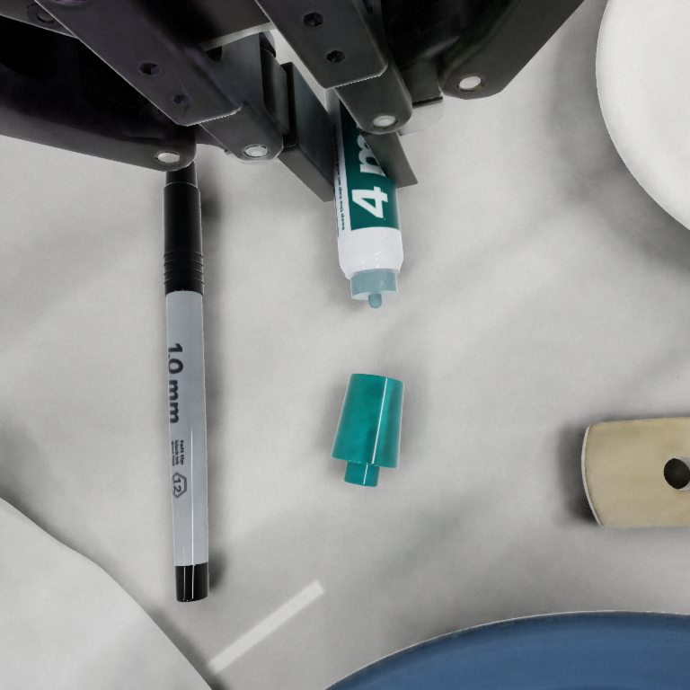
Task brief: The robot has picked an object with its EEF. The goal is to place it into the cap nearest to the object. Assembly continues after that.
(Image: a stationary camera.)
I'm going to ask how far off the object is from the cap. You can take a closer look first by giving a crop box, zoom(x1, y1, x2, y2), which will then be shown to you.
zoom(230, 130, 520, 420)
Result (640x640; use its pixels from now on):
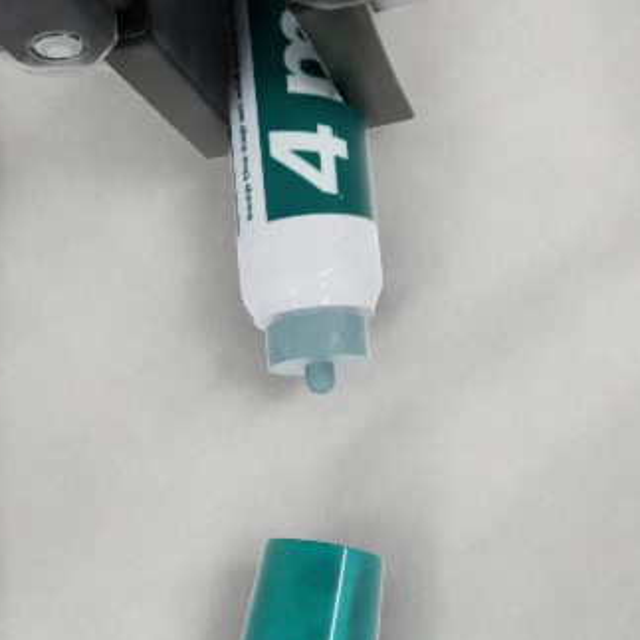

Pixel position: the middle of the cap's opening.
(324, 549)

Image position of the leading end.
(322, 395)

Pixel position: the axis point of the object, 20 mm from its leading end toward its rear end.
(307, 236)

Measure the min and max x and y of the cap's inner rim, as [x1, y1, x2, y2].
[270, 538, 378, 560]

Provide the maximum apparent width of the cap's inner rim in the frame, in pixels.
109

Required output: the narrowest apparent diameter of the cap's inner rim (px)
13

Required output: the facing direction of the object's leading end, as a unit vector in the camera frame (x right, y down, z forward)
[0.09, 0.99, -0.10]

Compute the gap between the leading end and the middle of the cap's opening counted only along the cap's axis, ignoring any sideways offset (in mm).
18.4

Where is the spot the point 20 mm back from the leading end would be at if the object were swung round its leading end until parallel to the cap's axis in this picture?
(346, 241)

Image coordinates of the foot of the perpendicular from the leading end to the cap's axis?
(347, 404)

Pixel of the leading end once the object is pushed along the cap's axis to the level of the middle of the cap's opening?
(298, 542)

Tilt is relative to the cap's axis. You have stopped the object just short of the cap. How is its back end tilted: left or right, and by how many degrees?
Left, 14.2°

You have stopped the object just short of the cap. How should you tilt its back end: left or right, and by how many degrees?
Right, 14.2°

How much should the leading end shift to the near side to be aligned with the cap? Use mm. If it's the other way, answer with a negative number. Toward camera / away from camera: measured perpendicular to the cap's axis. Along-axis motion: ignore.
-2.8

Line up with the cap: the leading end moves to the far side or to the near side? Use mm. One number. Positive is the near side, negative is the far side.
-2.8

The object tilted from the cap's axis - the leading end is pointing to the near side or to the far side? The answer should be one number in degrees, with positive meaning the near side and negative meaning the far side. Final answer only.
-4.7

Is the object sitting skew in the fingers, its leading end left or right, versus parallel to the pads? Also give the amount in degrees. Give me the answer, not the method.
0.1° left
